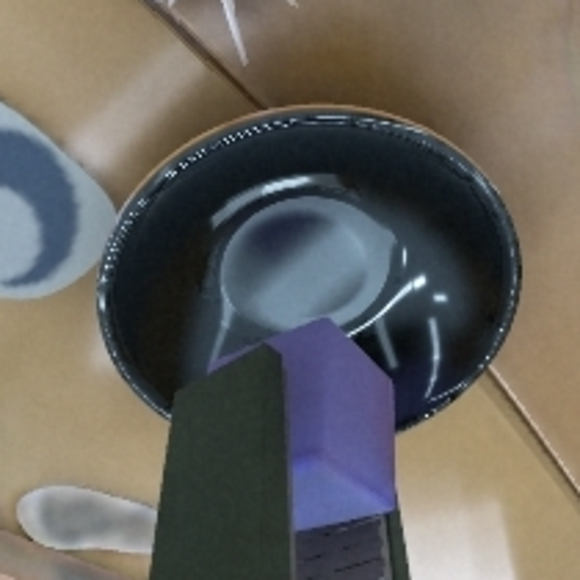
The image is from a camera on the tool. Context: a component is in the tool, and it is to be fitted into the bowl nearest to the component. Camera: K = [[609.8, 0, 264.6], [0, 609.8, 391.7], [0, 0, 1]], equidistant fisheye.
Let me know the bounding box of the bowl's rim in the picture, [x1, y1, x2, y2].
[109, 128, 509, 451]
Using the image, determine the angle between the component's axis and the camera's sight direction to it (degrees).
56.1 degrees
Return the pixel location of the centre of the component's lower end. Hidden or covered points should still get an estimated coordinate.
(303, 371)
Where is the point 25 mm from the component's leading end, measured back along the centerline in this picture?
(297, 480)
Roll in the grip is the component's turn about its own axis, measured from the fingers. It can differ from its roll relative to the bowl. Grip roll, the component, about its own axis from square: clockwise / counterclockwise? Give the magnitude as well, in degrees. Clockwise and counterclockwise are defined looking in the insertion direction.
Clockwise, 1.3 degrees
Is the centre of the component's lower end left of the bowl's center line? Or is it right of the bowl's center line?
Left
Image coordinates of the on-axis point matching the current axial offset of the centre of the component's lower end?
(324, 366)
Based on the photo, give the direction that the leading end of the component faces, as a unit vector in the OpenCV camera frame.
[0.08, -0.85, 0.53]
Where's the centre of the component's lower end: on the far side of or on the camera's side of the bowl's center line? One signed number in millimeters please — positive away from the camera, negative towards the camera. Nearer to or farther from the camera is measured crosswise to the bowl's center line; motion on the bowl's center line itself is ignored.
0.6
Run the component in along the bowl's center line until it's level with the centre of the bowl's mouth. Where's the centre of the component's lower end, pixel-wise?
(297, 328)
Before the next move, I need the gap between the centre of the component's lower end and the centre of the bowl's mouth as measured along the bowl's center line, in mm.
13.9 mm
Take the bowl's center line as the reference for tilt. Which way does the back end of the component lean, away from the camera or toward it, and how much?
Away from the camera, 9.5 degrees.
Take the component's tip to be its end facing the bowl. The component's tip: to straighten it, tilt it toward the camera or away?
Away, by 9.5°.
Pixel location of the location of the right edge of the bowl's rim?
(515, 294)
